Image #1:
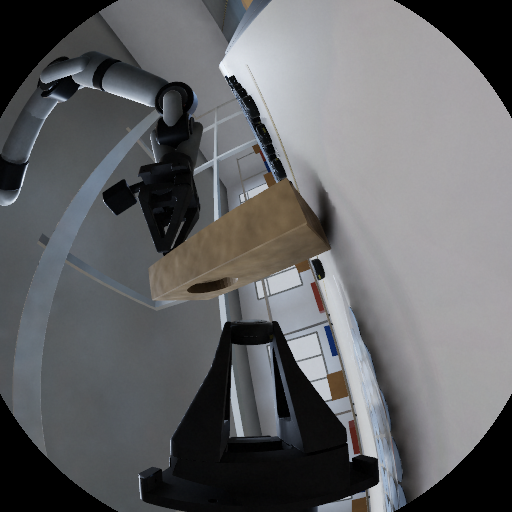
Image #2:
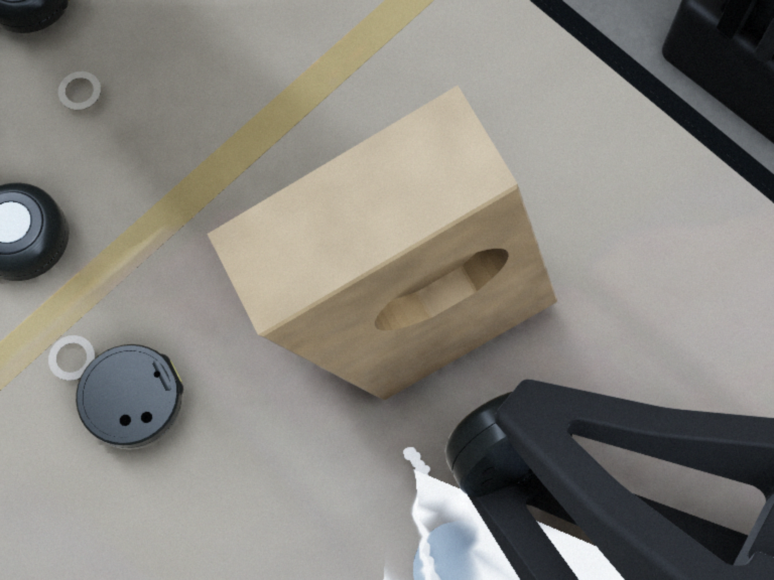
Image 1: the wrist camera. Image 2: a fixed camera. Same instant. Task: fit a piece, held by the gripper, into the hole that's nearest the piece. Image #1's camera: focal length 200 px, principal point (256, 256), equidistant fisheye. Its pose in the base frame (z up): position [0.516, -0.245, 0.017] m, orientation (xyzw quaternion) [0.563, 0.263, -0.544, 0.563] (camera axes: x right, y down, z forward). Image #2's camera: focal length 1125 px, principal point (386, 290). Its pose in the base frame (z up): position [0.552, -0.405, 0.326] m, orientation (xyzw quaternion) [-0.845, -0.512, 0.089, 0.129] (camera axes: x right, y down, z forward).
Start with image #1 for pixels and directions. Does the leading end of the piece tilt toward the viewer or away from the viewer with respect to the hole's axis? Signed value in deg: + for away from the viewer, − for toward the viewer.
-8
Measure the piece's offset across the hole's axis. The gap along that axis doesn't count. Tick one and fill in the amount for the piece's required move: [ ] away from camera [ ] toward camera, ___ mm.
Away from camera, 7 mm
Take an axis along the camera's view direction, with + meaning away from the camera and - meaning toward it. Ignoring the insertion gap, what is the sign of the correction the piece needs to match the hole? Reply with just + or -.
+
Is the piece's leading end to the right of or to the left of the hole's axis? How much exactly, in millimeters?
18 mm right
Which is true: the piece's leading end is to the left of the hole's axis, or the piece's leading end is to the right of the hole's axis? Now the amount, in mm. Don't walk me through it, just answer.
18 mm right
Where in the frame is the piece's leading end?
(250, 320)
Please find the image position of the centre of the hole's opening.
(212, 285)
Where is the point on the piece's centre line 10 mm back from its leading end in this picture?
(250, 336)
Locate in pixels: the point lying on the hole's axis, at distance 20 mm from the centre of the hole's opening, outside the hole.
(219, 314)
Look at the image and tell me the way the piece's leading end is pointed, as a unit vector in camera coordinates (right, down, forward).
[-0.02, -0.97, 0.22]
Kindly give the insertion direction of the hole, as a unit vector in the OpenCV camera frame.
[-0.27, -0.91, 0.32]
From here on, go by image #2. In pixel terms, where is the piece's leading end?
(492, 418)
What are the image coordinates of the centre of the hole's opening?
(442, 291)
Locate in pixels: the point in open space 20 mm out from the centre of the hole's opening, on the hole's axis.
(484, 365)
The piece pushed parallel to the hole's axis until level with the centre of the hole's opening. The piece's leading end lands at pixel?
(436, 316)
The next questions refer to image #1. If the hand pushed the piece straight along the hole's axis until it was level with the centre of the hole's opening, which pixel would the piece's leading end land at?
(238, 277)
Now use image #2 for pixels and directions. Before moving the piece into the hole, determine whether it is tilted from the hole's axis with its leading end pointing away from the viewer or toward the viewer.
away
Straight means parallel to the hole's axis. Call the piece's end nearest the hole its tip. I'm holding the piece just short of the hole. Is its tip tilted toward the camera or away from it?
Away from the camera.
